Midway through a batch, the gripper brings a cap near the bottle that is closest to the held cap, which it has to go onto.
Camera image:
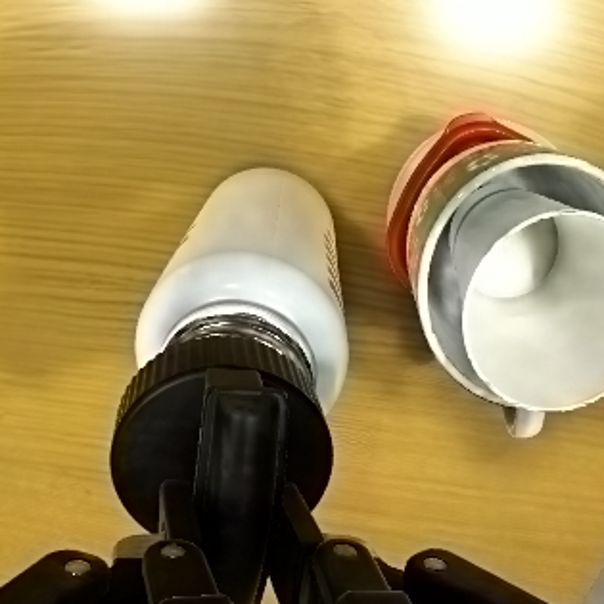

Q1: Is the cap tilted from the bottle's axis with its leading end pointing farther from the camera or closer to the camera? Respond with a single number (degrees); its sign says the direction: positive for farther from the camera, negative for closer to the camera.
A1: 4
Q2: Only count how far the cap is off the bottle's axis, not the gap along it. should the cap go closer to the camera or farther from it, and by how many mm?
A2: farther from the camera, 6.7 mm
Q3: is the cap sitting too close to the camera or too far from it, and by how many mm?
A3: too close to the camera, 6.7 mm
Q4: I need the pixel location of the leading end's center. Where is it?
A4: (219, 430)
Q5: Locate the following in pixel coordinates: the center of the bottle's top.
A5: (230, 403)
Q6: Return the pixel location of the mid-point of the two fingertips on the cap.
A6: (224, 514)
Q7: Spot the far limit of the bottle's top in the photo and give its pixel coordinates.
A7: (214, 465)
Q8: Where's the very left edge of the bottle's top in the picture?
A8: (153, 384)
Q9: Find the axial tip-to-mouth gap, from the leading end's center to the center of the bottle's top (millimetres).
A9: 28.7 mm
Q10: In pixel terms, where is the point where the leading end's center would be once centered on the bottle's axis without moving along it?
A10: (219, 447)
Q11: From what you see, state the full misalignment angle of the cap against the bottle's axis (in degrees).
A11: 11°
